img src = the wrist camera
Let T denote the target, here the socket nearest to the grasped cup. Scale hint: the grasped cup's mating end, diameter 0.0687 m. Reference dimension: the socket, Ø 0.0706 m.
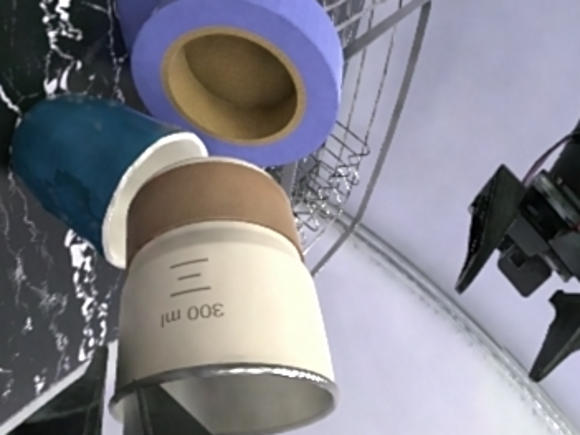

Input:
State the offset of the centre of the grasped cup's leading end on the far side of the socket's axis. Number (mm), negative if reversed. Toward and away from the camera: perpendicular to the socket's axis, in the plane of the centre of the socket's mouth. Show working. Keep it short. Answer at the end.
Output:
Leading end at (207, 210), socket at (231, 90)
Gap along the axis ≈ 89.0 mm
Pushed straight in, it lands at (250, 91)
Its miss has a component of 5.6 px to the near side
Scale that way ≈ 1.42 px/mm
Offset = 5.6 / 1.42 = 3.9 mm
=> -3.9

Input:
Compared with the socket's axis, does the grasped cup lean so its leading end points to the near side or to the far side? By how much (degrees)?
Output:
7° to the far side

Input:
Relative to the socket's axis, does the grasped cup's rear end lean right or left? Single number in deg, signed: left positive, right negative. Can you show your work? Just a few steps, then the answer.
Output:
Leading end at (207, 210)
50 mm back along its center line: (219, 317)
If it were straight, that would be at (168, 311)
The difference has a component of 48.6 px right
At about 2.75 px/mm, that's 48.6 / 2.75 = 17.7 mm
Its rear end leans asin(17.7 / 50) = 21° that way, so its leading end points left
=> -21
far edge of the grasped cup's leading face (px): (191, 254)
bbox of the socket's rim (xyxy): [168, 33, 297, 139]
